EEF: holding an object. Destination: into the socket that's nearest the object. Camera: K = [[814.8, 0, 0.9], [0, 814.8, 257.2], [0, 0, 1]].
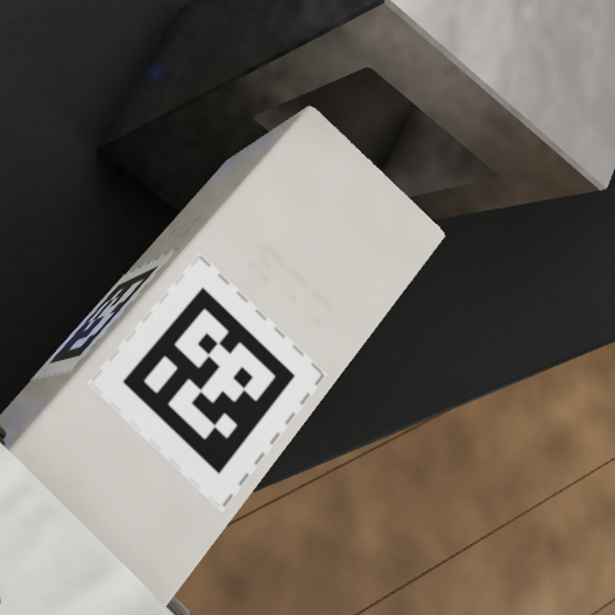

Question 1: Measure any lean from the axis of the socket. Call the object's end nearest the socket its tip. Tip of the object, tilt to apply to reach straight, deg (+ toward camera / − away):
5°

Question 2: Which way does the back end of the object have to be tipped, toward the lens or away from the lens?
Away from the lens

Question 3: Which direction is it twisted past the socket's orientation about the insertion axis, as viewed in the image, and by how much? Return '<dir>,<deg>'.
counterclockwise,9

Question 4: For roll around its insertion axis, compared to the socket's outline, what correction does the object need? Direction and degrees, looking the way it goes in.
Clockwise 9°

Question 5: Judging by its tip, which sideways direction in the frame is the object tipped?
Right

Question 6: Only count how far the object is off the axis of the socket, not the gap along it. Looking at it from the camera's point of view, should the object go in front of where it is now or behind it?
behind

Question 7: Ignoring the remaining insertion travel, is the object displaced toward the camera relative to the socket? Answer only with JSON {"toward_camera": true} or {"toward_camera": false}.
{"toward_camera": true}

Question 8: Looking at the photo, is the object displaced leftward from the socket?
Yes

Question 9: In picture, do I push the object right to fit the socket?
Yes
